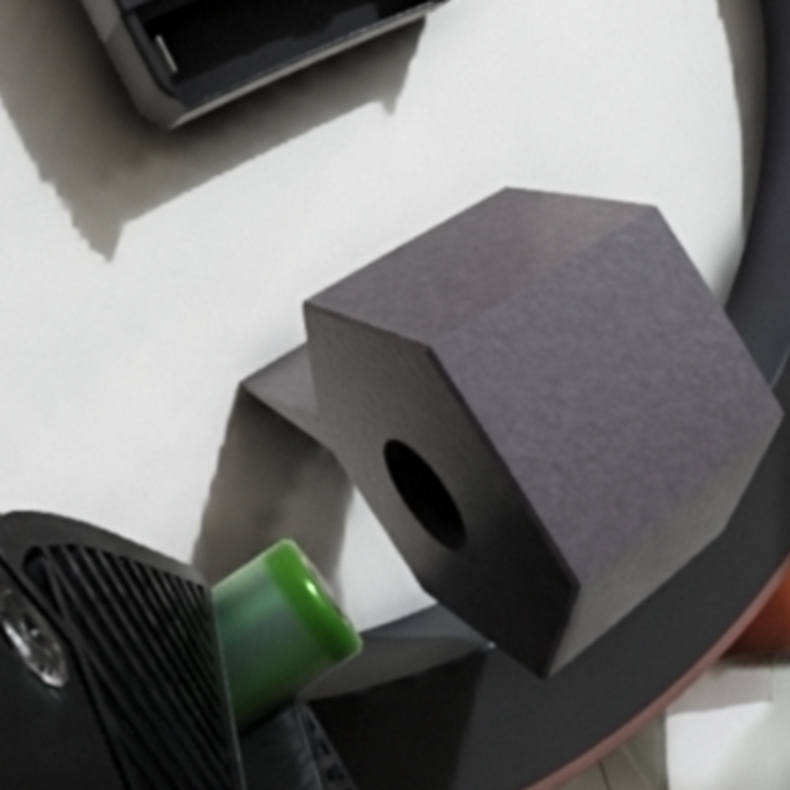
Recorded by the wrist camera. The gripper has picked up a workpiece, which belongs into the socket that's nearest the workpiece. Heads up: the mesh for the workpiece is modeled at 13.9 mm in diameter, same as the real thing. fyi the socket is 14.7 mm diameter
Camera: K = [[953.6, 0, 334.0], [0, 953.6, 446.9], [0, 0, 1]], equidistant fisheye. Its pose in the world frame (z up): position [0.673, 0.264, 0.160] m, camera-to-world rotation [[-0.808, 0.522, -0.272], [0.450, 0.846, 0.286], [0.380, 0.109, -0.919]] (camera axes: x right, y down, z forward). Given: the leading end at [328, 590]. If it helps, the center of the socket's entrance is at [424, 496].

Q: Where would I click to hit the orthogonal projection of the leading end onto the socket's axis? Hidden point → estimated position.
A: [310, 573]
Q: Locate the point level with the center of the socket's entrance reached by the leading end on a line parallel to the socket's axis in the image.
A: [445, 510]
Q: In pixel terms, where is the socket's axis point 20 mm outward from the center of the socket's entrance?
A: [274, 597]
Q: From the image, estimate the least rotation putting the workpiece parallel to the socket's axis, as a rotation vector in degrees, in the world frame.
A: [0, -13, -6]
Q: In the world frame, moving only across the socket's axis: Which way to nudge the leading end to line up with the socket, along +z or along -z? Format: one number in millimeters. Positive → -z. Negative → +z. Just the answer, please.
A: 3.8
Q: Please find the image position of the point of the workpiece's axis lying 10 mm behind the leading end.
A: [249, 644]
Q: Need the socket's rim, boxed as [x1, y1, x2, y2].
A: [383, 439, 466, 551]
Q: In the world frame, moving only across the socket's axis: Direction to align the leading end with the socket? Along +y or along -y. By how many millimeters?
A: 1.1 mm -y
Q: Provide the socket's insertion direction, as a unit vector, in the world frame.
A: [-1.00, 0.00, 0.00]
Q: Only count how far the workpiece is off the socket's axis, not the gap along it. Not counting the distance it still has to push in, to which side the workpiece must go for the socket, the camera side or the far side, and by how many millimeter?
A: To the far side, 3.1 mm.
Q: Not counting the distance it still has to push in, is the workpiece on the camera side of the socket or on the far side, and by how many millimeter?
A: On the camera side, 3.1 mm.
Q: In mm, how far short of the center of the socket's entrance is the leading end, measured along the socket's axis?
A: 15.3 mm
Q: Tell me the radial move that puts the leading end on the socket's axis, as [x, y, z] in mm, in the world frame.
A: [0.0, -1.1, -3.8]
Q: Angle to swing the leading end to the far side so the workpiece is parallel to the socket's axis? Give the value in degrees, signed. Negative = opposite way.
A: 14.4
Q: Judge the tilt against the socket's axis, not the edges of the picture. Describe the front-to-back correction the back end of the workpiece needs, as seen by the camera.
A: Leaning toward the camera
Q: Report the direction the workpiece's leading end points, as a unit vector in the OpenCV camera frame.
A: [0.82, -0.57, 0.03]
